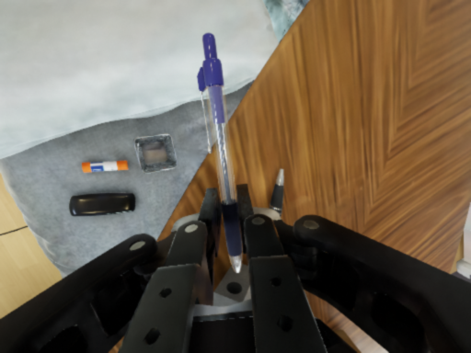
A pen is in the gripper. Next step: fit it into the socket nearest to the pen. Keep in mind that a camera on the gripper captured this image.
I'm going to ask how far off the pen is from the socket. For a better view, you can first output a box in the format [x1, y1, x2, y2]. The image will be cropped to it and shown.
[190, 210, 300, 320]
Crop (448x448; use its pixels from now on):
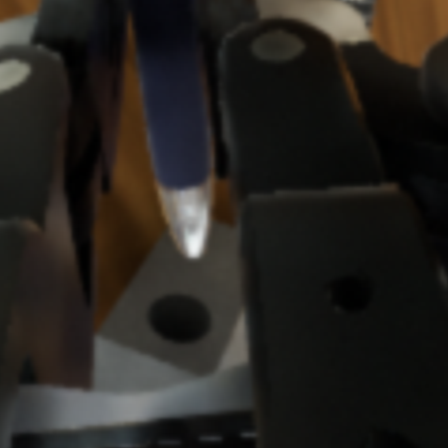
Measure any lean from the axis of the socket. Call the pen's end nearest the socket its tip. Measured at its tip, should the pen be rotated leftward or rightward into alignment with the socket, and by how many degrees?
Leftward, 10°
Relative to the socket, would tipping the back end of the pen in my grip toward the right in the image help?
Yes
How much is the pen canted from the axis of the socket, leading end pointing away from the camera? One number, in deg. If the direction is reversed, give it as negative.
10
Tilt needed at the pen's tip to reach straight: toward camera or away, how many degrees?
Toward, 10°
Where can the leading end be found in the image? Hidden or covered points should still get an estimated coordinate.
[193, 249]
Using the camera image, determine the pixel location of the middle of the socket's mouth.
[180, 317]
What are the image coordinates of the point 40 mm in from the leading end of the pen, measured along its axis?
[169, 55]
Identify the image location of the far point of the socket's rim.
[182, 294]
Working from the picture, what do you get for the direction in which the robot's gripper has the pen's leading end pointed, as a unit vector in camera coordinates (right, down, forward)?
[0.10, 0.94, 0.33]
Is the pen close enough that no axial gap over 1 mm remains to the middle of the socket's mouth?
no
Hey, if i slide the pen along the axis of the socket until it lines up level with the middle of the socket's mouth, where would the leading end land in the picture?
[187, 305]
